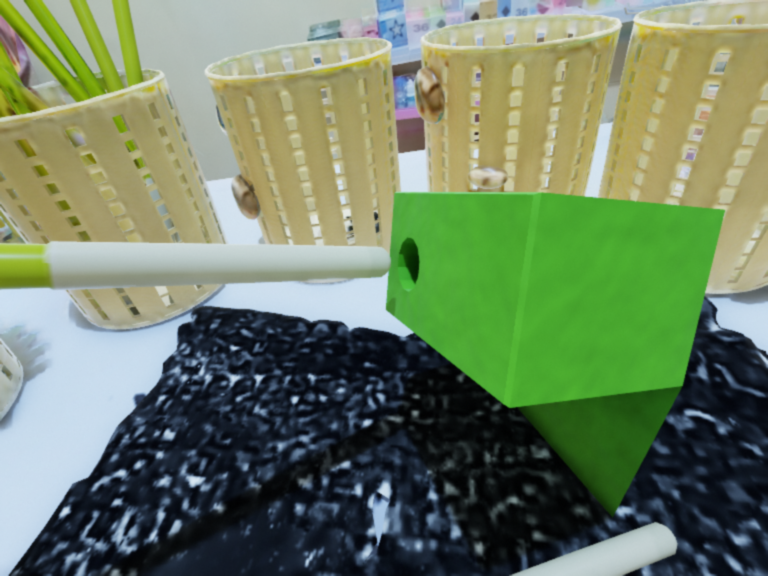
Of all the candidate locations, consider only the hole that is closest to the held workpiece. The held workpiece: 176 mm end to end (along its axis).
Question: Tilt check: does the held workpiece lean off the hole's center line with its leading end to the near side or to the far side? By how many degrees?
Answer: 13° to the far side
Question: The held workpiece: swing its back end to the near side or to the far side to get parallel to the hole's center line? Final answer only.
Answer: far side
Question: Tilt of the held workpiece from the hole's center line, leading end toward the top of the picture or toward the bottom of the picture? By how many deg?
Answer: 1° up
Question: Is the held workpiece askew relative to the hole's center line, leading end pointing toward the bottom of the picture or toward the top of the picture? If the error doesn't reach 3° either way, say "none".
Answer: none
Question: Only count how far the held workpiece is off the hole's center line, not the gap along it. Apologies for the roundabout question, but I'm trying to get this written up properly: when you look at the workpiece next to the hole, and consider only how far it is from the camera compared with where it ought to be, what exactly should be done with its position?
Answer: Move it closer to the camera
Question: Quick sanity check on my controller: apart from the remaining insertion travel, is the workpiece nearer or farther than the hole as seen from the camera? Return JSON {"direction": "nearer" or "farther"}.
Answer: {"direction": "farther"}
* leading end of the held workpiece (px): (385, 262)
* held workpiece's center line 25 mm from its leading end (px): (284, 263)
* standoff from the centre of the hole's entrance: 4.4 mm
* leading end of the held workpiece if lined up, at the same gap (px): (390, 264)
